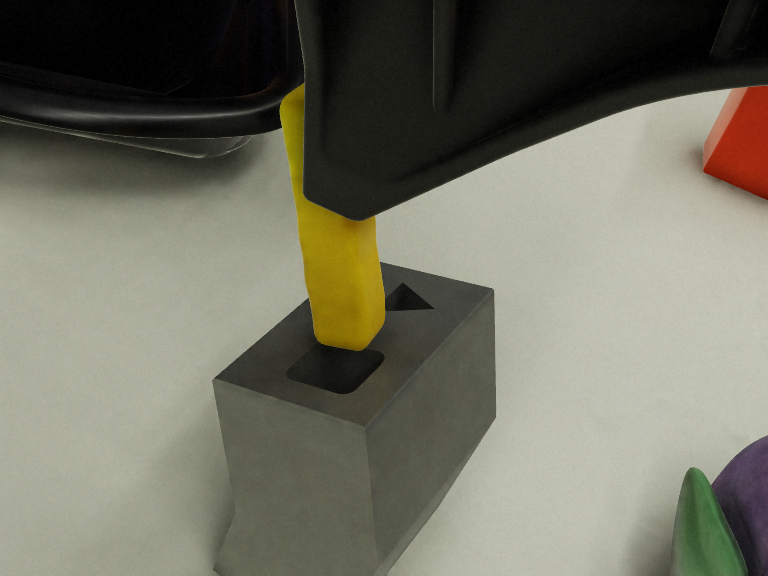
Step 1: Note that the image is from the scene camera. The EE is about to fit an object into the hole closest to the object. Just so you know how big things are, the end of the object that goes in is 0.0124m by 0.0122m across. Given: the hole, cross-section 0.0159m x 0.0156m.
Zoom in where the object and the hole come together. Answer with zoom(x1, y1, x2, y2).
zoom(220, 160, 510, 450)
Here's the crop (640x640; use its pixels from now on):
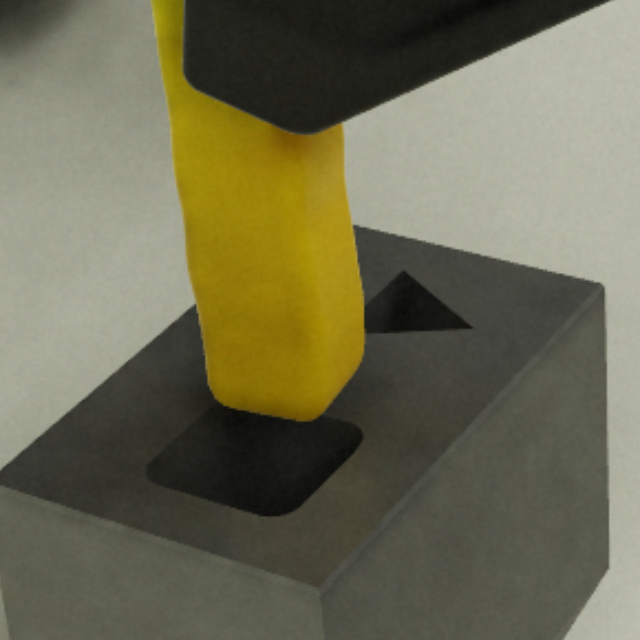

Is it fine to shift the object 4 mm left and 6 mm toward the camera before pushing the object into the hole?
Not yet. Roll the object 7° clockwise, as seen from its rear end. Then make that move, and slide it straight in.

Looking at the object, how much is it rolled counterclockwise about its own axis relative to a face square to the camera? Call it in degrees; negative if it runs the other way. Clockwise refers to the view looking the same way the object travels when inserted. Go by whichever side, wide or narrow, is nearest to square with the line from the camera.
-29
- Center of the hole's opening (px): (255, 453)
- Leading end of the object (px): (289, 392)
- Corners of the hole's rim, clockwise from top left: (133, 477), (229, 388), (376, 430), (283, 524)
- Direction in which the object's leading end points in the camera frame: [0.08, 0.85, 0.52]
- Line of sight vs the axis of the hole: 55°
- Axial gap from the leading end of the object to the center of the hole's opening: 2 mm
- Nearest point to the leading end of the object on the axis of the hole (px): (253, 435)
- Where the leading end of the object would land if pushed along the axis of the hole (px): (291, 410)
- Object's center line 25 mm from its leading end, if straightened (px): (265, 150)
